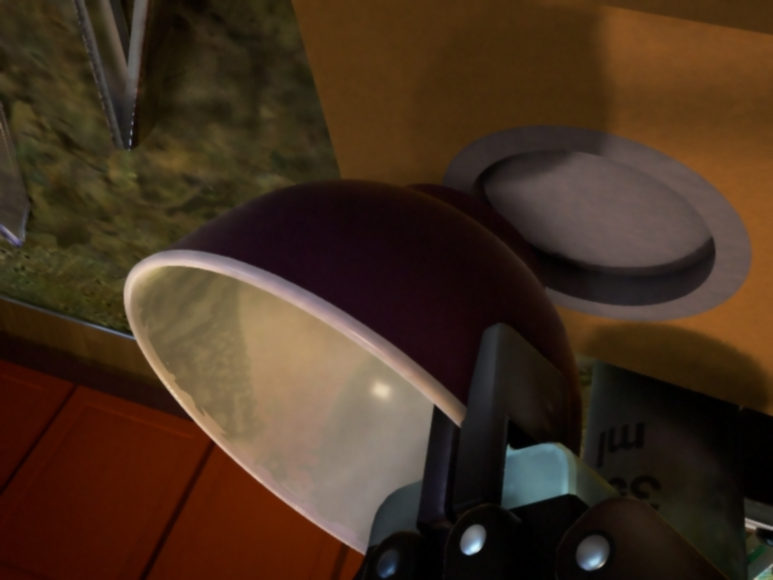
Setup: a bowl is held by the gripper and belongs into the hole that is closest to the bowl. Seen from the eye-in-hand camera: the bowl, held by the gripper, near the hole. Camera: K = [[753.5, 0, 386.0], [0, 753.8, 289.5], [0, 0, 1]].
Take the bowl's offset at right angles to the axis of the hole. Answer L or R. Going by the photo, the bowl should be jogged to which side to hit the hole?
R

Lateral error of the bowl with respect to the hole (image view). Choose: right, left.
Left

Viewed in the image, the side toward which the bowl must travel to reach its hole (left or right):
Right

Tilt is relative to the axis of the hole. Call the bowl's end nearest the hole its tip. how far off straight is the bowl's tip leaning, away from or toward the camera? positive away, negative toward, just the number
+8°

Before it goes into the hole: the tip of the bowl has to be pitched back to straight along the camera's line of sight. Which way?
Toward the lens

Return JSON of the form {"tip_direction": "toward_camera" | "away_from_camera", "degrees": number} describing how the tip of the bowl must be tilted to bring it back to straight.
{"tip_direction": "toward_camera", "degrees": 8}

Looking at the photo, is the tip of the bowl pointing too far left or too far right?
It's pointing too far right.

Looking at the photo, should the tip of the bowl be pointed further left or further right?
It should be pointed further left.

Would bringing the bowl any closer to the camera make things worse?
Yes

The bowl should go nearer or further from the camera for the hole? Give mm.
Further, 4.3 mm.
